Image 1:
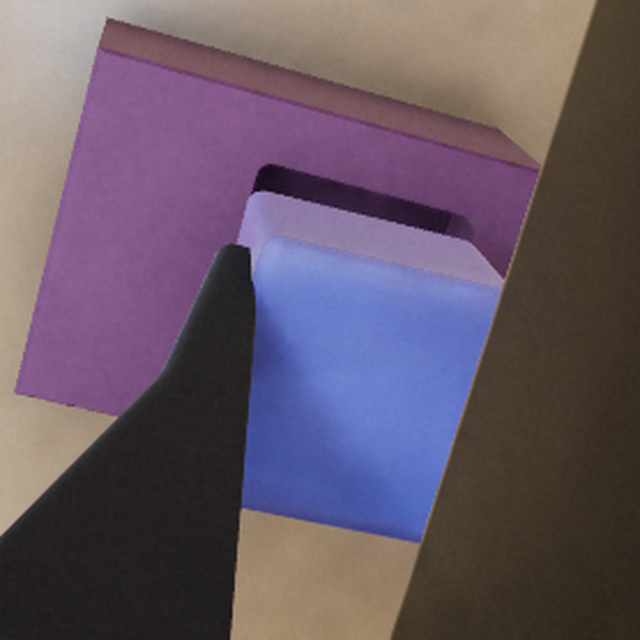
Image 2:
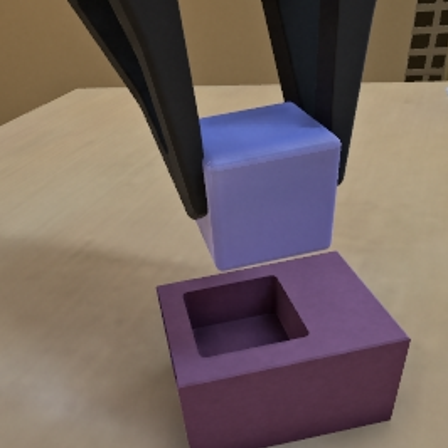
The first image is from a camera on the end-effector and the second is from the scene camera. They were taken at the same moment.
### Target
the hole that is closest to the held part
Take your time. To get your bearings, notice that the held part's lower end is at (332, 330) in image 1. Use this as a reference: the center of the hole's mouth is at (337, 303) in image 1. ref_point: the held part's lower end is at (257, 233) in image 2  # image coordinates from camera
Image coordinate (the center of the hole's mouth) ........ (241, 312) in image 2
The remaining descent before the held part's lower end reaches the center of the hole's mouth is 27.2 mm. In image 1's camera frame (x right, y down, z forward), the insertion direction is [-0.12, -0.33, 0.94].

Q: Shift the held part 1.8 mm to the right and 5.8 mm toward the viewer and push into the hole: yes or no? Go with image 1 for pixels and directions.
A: No. That move goes the wrong way. Shift the held part 1.8 mm to the right and 5.8 mm away from the viewer. Then guide it straight in.

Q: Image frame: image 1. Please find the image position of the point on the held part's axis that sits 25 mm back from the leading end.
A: (359, 398)

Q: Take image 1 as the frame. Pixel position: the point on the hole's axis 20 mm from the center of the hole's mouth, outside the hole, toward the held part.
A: (354, 348)

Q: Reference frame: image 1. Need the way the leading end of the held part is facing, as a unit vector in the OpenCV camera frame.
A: [-0.13, -0.30, 0.94]

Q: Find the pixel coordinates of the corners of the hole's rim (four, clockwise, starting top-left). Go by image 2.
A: (181, 293), (275, 274), (311, 335), (200, 358)

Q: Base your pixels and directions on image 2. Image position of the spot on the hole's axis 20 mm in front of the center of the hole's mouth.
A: (237, 254)

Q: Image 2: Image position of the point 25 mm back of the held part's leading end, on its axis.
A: (254, 133)

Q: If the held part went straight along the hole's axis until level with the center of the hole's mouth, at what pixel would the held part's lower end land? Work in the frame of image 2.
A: (260, 316)

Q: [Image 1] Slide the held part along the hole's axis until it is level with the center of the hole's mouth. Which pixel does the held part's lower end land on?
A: (311, 270)

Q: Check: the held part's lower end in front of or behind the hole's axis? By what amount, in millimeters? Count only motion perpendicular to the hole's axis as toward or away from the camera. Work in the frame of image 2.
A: In front, 2.5 mm

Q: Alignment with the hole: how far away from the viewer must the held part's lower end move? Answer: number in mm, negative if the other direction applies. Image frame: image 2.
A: 2.5
